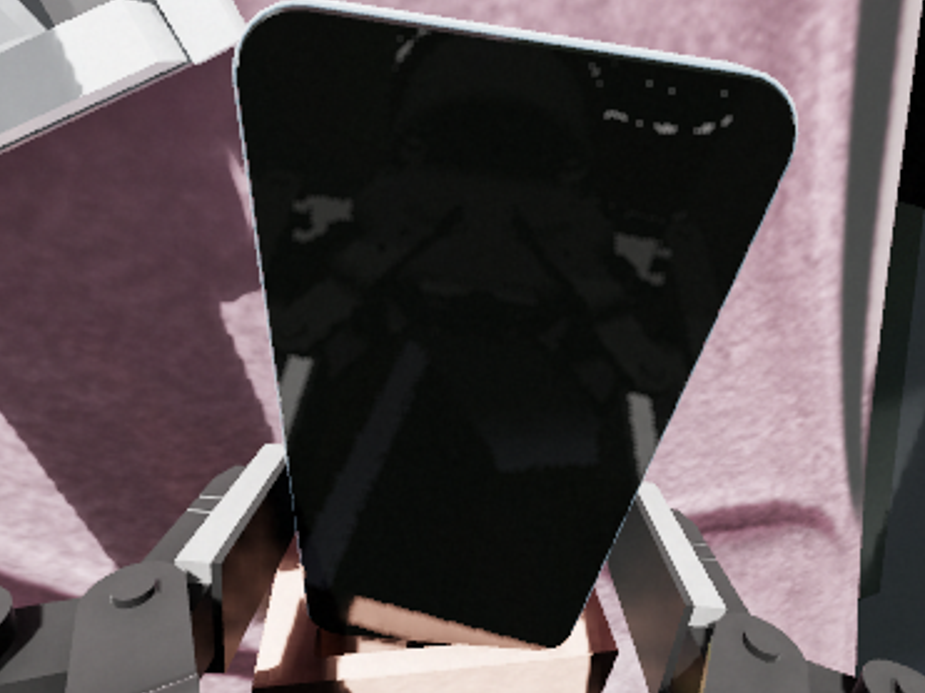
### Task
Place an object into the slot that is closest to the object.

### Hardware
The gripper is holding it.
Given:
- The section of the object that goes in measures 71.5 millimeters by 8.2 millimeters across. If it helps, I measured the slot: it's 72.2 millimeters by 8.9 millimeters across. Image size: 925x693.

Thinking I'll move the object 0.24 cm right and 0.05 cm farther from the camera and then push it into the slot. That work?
No. Swing the object's rear end 7° farther from the camera, pivoting on its leading end. Twist it 10° counterclockwise, as seen from its rear end. Then make that move, and guide it straight in.
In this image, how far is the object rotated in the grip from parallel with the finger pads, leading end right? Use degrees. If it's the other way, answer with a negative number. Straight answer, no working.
0
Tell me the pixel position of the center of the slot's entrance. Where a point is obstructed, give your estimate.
[447, 629]
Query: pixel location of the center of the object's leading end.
[438, 629]
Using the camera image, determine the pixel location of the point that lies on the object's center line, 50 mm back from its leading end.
[456, 522]
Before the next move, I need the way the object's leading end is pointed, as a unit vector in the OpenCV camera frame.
[-0.14, 0.81, 0.56]
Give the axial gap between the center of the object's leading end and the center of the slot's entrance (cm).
0.05 cm
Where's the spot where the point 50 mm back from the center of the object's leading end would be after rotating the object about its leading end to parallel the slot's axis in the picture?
[456, 501]
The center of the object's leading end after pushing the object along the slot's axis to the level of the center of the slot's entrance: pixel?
[438, 630]
